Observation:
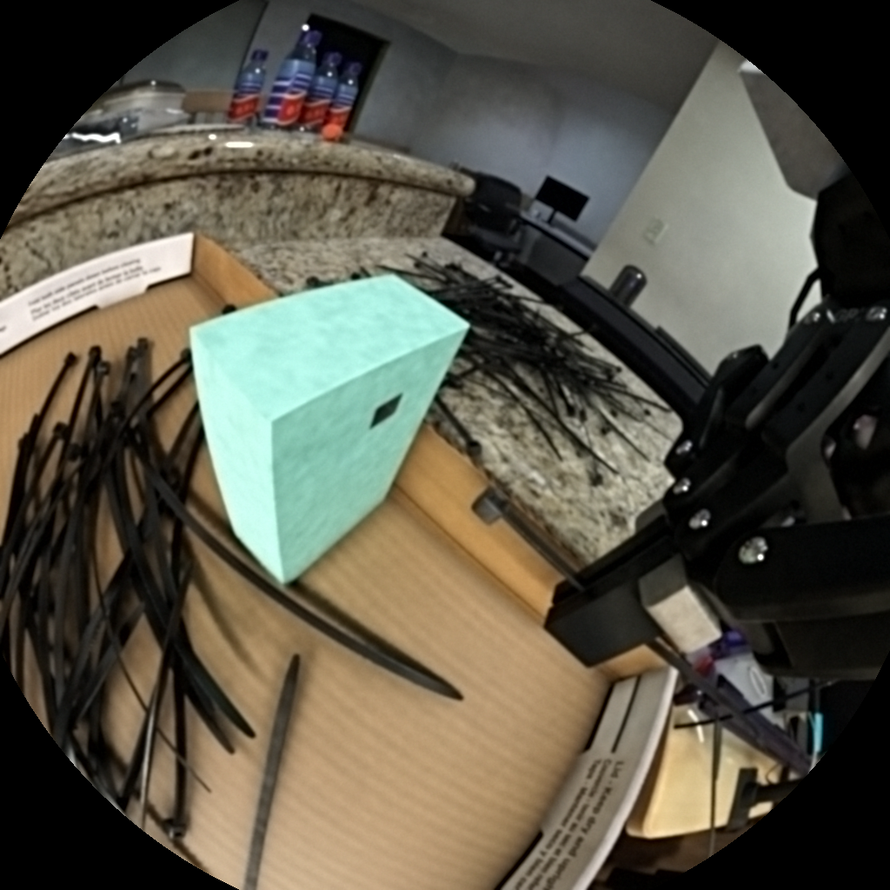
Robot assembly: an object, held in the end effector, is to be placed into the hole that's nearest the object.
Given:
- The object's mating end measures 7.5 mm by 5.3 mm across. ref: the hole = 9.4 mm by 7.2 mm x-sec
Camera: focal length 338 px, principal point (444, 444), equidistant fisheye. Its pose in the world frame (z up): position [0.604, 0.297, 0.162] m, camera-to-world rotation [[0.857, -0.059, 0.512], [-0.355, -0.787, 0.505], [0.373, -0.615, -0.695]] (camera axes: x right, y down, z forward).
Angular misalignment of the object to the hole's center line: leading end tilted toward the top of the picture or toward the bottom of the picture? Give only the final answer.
up

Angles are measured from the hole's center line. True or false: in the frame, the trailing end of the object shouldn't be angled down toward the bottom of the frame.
True

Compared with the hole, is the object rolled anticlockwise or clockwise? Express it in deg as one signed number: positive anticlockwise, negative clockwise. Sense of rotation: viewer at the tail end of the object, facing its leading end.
-16

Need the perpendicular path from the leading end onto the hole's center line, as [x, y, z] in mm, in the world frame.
[-1.3, -0.9, 3.2]

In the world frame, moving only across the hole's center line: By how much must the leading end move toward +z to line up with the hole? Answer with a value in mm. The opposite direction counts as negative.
+3.2

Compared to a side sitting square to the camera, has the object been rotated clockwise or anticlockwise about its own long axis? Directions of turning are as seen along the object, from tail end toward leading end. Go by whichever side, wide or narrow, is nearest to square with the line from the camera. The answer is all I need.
anticlockwise

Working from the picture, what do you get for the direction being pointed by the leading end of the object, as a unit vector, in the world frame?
[-0.53, 0.85, 0.06]

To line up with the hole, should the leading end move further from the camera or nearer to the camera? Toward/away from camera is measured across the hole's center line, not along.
nearer

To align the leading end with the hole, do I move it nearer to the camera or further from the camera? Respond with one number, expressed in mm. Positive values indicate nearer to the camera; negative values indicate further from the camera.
+3.4

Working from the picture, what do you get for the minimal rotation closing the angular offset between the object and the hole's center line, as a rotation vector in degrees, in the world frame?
[-3, -2, 1]

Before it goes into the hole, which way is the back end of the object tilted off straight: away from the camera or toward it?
The back end is tilted 2° away from the camera.

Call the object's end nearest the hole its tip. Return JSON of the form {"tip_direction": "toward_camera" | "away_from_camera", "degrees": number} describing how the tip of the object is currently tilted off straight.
{"tip_direction": "toward_camera", "degrees": 2}

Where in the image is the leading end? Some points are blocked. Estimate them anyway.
(479, 494)

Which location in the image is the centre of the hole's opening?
(386, 410)

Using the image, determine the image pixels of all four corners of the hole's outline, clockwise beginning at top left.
(376, 408), (402, 393), (394, 413), (369, 429)

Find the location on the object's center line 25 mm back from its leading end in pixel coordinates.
(553, 562)

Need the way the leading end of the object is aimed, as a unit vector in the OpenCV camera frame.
[-0.73, -0.67, 0.11]

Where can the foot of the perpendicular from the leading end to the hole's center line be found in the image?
(482, 491)

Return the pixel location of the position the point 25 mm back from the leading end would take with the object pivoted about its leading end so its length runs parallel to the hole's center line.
(558, 559)

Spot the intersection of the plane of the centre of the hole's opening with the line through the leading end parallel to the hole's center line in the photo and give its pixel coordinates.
(387, 417)

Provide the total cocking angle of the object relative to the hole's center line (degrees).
4
